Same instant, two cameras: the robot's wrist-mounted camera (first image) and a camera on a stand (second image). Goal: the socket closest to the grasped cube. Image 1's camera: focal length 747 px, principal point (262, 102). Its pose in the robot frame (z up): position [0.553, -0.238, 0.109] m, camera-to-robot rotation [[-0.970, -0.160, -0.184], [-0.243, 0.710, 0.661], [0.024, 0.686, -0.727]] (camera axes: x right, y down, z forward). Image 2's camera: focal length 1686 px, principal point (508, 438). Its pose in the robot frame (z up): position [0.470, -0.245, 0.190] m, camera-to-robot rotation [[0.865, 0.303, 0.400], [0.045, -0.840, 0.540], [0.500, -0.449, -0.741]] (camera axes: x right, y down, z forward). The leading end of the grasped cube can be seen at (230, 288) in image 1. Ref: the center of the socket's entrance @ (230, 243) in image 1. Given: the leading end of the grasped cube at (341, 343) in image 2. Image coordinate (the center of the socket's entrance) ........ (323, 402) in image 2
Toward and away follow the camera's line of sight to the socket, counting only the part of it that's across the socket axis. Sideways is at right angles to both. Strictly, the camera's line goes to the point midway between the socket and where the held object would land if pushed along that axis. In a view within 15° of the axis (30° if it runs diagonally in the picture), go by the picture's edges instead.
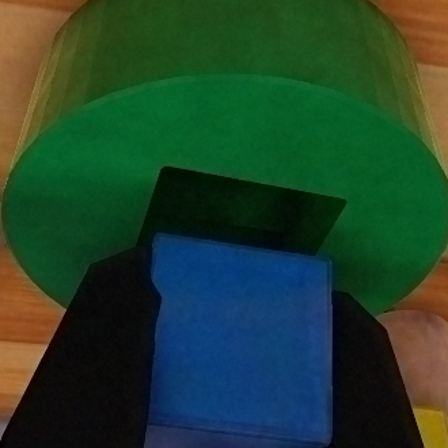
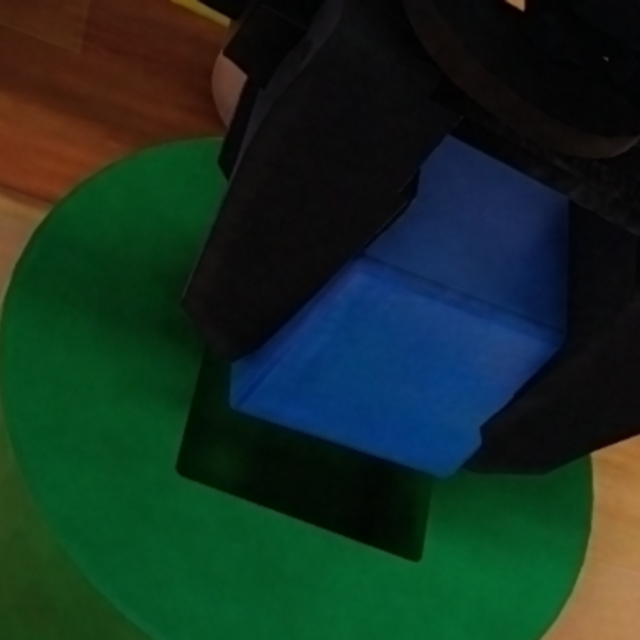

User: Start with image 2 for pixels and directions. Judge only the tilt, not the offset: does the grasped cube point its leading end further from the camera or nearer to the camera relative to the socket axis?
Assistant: Nearer

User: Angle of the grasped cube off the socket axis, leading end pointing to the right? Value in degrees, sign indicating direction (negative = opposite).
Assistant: -0.8

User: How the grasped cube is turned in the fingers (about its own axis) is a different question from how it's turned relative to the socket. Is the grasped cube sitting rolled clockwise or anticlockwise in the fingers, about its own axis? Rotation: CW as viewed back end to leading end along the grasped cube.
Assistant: Anticlockwise

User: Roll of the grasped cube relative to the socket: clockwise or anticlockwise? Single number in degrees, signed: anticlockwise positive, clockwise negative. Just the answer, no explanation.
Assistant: +6.6

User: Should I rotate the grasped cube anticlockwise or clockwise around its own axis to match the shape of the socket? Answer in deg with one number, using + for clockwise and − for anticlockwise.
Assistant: +6.6

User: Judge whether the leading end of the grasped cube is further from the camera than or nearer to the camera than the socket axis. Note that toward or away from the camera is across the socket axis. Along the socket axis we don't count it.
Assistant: Further

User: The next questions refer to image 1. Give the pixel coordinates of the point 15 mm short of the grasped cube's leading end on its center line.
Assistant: (221, 372)

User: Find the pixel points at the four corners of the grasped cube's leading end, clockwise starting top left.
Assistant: (155, 228), (333, 255), (291, 337), (141, 315)

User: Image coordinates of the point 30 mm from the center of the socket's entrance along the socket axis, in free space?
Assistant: (228, 412)

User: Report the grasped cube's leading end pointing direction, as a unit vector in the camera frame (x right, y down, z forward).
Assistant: [0.06, -0.74, 0.67]

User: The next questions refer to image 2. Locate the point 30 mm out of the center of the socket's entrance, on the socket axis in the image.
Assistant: (440, 272)

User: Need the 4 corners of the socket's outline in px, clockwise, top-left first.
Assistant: (230, 246), (453, 341), (420, 564), (173, 473)

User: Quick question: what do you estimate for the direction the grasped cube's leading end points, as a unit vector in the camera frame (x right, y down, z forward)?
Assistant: [-0.56, 0.50, 0.66]

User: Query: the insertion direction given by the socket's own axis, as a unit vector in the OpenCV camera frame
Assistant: [-0.50, 0.45, 0.74]

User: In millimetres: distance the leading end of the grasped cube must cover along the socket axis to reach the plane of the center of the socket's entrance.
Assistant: 6.0 mm

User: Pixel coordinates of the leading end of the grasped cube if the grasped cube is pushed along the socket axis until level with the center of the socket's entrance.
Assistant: (319, 367)

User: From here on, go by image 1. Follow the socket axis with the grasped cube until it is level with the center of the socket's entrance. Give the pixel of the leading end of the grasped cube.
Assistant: (230, 259)

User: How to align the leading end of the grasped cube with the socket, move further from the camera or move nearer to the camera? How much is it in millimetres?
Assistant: 4.8 mm nearer

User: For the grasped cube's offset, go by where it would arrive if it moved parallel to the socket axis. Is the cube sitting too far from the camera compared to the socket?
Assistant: Yes

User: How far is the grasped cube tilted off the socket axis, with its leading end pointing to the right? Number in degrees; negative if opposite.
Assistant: +4.7

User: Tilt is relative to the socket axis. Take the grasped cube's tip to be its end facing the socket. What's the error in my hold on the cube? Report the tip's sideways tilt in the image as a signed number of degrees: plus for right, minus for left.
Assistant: 4.7°

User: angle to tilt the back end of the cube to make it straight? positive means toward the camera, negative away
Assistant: +4.4°

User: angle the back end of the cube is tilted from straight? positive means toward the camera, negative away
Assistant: -4.4°
